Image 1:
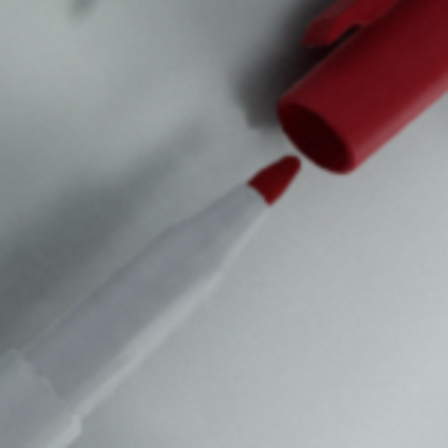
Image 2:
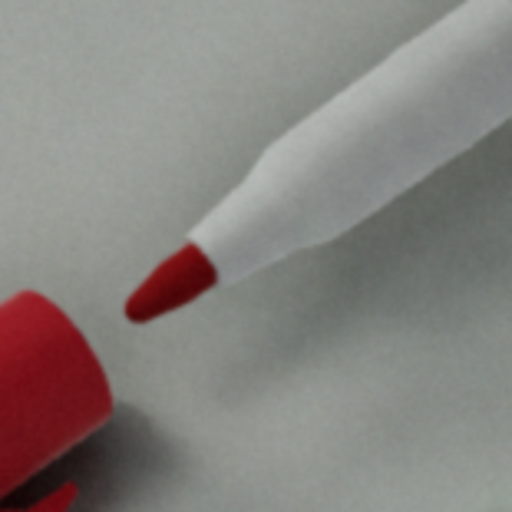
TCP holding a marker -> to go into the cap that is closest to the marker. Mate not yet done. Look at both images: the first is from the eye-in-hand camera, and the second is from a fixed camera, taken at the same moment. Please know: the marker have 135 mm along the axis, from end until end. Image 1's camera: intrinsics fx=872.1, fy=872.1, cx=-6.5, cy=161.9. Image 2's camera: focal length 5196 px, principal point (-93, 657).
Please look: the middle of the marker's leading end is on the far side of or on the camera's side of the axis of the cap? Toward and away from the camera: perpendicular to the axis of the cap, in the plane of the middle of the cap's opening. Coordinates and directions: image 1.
camera's side
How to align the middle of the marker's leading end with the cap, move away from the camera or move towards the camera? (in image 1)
away
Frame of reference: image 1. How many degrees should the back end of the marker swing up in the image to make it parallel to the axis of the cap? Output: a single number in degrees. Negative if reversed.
2
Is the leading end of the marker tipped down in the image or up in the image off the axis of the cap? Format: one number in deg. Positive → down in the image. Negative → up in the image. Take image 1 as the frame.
-2
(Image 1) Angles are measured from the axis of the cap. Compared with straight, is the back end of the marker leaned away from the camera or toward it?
Toward the camera
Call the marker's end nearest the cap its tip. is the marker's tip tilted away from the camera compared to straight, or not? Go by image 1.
yes
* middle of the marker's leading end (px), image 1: (297, 158)
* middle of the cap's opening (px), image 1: (313, 137)
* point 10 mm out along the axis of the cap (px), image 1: (245, 195)
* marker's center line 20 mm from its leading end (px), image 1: (160, 284)
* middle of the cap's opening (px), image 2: (66, 353)
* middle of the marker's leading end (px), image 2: (127, 317)
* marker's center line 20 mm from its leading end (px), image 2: (350, 158)
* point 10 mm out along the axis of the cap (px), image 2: (178, 277)
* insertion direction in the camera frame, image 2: [-0.79, 0.55, -0.27]
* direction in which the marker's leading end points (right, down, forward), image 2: [-0.79, 0.57, -0.23]
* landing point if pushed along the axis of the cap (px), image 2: (79, 349)
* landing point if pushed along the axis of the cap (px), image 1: (326, 133)
